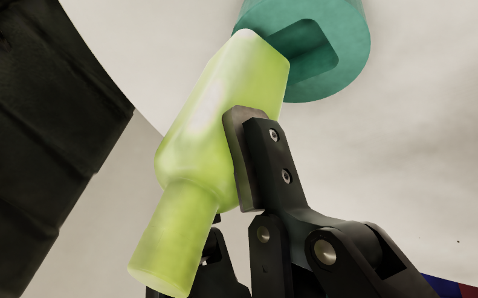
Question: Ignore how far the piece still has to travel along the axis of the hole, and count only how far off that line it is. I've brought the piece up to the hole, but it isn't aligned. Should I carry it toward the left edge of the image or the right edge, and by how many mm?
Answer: The right edge, 25.2 mm

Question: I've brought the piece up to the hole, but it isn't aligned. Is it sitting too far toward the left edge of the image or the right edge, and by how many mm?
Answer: The left edge, 25.2 mm

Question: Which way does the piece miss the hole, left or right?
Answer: left

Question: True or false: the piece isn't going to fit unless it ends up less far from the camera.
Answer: True

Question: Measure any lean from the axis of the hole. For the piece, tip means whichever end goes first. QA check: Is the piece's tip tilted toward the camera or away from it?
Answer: The tip is tilted 2° away from the camera.

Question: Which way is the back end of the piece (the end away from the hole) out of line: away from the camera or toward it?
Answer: Toward it

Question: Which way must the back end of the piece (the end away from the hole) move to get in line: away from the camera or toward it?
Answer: Away from the camera

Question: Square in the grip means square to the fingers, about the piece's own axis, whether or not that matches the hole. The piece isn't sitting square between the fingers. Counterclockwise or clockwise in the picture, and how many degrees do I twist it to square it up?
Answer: Clockwise, 4°

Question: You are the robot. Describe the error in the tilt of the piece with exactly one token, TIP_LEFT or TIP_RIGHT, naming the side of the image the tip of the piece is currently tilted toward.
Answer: TIP_RIGHT

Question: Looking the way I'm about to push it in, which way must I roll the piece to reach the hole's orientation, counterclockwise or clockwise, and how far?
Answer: Clockwise, 16°.

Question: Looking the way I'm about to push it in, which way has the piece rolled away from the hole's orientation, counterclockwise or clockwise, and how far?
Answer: Counterclockwise, 16°.

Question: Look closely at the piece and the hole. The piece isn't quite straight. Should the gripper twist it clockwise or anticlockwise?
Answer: clockwise
